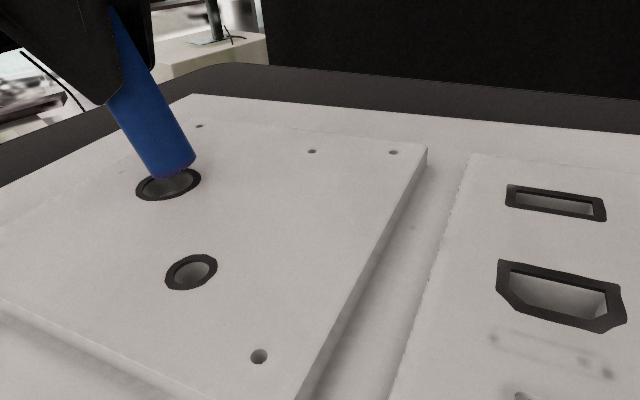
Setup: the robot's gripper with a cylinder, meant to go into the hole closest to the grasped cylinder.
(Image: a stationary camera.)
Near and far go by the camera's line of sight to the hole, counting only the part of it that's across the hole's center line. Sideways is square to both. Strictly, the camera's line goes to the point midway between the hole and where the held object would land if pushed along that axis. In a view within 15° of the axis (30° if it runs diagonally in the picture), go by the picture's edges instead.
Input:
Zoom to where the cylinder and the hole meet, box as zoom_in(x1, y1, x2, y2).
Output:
zoom_in(70, 60, 270, 260)
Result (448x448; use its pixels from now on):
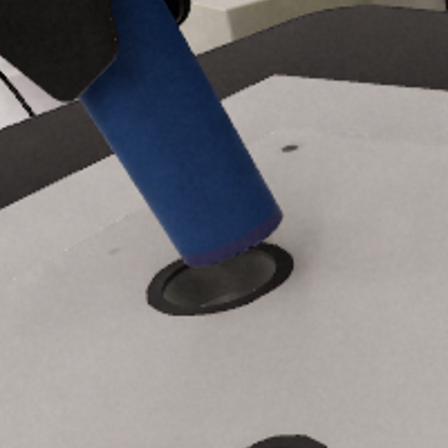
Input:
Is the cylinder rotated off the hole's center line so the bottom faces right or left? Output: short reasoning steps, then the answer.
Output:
Bottom at (235, 239)
30 mm back along its center line: (124, 52)
If it were straight, that would be at (174, 43)
The difference has a component of 51.2 px left
At about 7.91 px/mm, that's 51.2 / 7.91 = 6.5 mm
Its top leans asin(6.5 / 30) = 13° that way, so its bottom points right
So: right
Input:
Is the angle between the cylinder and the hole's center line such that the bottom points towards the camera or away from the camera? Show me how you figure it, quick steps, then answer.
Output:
If it were straight, the cylinder would be seen about 65° from end-on
It's seen about 73° from end-on
Its top leans 73 - 65 = 8° away from the camera, so its bottom points towards the camera
So: towards
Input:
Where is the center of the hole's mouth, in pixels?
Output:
(219, 276)
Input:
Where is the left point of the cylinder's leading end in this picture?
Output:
(185, 264)
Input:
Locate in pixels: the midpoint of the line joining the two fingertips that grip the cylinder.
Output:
(135, 53)
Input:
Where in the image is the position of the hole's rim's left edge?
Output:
(161, 292)
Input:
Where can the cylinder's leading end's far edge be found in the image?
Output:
(232, 225)
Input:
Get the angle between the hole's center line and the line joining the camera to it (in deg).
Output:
63°
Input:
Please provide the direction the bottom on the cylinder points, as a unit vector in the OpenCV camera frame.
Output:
[0.33, 0.81, 0.49]
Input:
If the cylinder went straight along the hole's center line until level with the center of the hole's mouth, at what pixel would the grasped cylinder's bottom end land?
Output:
(245, 268)
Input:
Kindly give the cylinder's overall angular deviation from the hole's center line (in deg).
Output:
15°
